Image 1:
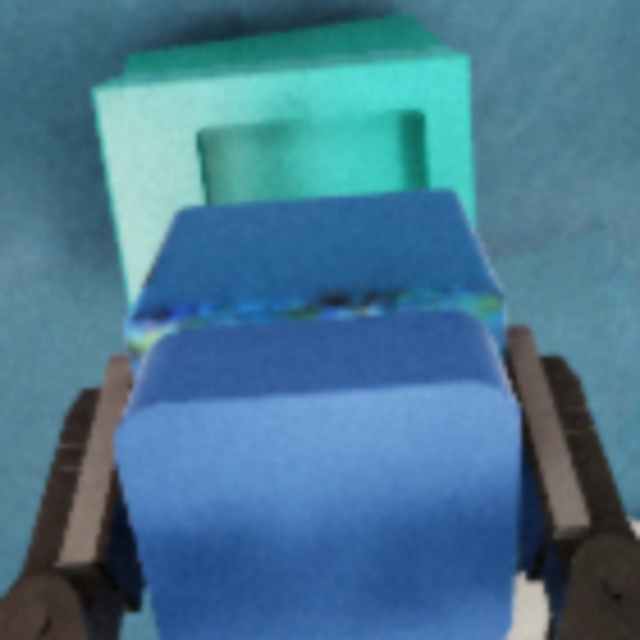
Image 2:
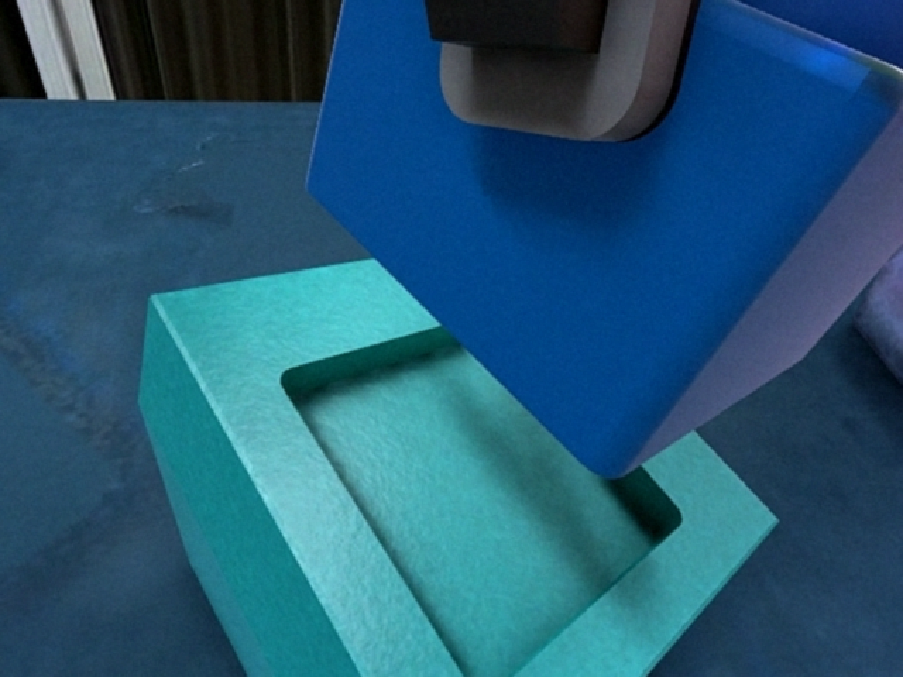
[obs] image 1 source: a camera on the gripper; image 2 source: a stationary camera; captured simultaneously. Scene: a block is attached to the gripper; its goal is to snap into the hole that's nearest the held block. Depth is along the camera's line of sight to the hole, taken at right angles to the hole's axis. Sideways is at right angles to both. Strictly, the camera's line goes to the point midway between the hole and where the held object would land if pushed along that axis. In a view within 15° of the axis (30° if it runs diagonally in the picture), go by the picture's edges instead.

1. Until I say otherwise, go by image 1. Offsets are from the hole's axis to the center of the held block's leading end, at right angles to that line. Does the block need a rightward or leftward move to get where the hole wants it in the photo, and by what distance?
Leftward, 0.7 mm

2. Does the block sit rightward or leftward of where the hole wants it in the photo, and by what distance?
Rightward, 0.7 mm

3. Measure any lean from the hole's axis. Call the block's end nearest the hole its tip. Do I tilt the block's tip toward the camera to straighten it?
No.

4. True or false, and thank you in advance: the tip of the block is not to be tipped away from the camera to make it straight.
False

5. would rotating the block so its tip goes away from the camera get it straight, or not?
yes

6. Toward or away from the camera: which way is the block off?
Away from the camera
